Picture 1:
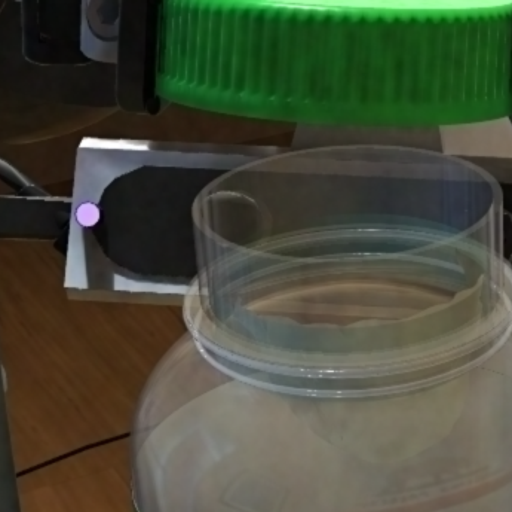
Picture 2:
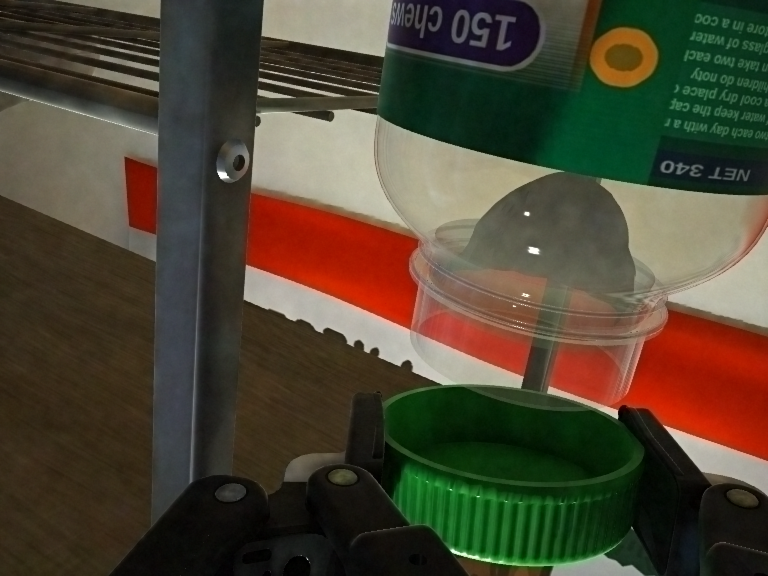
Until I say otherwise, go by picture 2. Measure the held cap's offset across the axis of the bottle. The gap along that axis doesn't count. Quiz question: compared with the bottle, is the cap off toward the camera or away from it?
Toward it
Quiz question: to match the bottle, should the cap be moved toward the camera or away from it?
Away from it
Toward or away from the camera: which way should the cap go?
Away from the camera
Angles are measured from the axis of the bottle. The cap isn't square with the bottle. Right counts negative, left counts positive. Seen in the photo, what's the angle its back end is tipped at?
-8°
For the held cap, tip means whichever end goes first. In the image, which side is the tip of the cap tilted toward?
Left
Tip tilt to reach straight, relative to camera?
10° toward the camera.
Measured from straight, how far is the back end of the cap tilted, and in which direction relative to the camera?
10°, toward the camera
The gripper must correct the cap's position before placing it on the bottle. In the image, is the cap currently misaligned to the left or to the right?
To the right
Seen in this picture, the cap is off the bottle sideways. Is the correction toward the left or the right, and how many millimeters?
Toward the left, 1.0 mm
